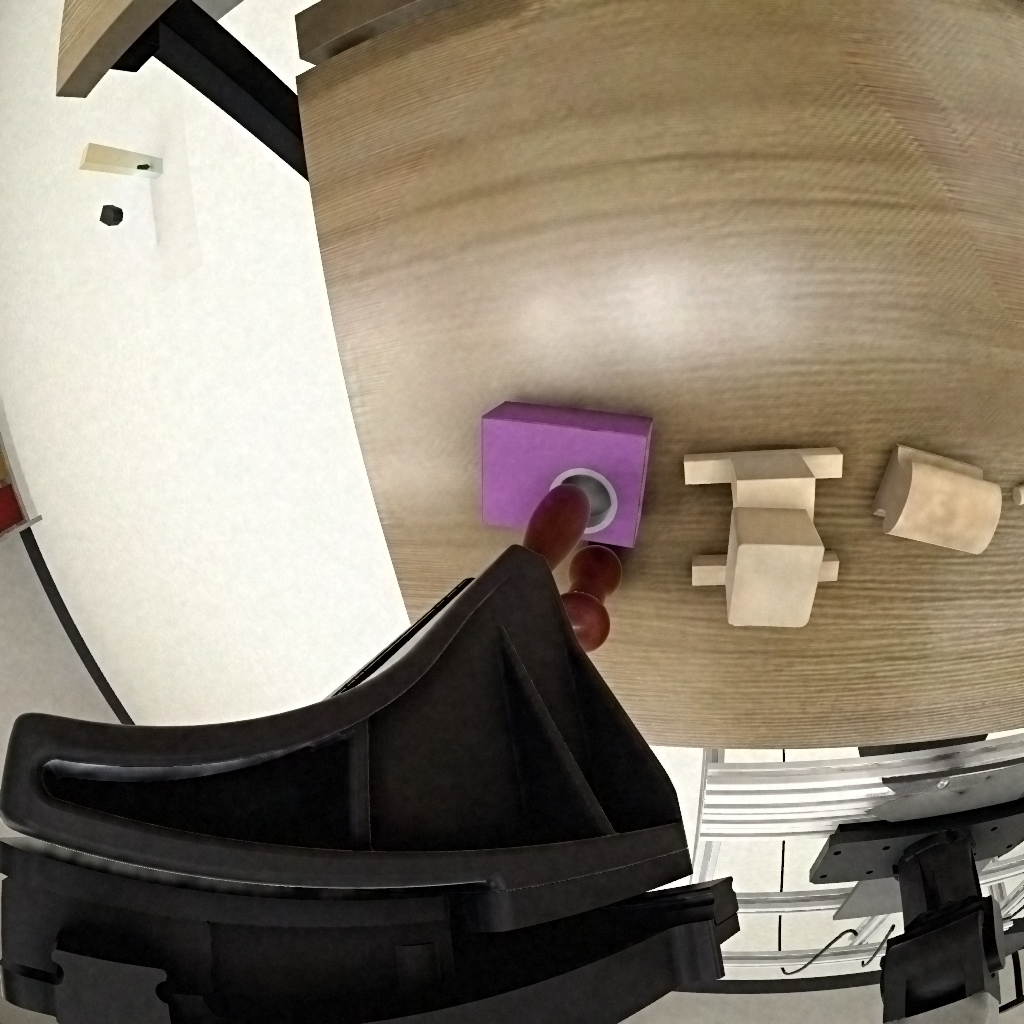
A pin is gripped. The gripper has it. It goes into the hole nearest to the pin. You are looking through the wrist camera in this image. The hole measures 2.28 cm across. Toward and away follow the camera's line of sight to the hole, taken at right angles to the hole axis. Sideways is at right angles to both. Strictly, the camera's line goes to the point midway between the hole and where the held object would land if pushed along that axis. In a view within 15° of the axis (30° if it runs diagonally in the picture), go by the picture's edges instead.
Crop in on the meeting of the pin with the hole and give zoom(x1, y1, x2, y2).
zoom(490, 410, 650, 570)
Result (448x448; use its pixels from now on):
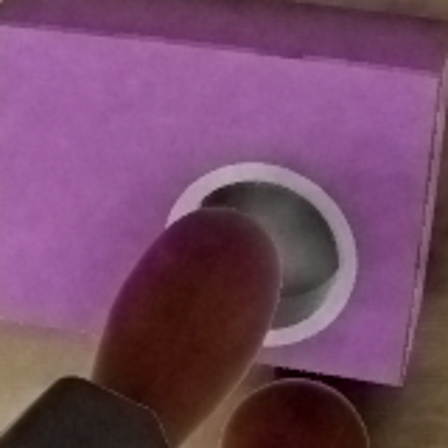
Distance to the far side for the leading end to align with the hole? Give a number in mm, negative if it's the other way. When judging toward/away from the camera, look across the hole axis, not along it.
+1.0
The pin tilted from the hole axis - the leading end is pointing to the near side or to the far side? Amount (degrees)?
0 degrees
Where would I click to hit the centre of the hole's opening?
(258, 256)
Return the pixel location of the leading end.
(222, 261)
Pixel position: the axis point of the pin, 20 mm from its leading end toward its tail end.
(186, 325)
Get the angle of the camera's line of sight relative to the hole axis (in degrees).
26 degrees
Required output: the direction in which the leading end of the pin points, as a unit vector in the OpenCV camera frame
[0.32, -0.41, 0.85]
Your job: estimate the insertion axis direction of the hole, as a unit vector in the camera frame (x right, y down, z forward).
[0.32, -0.41, 0.86]
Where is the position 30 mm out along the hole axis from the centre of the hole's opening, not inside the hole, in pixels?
(209, 352)
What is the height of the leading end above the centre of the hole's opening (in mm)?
8.6 mm
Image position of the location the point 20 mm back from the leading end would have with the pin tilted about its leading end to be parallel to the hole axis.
(186, 325)
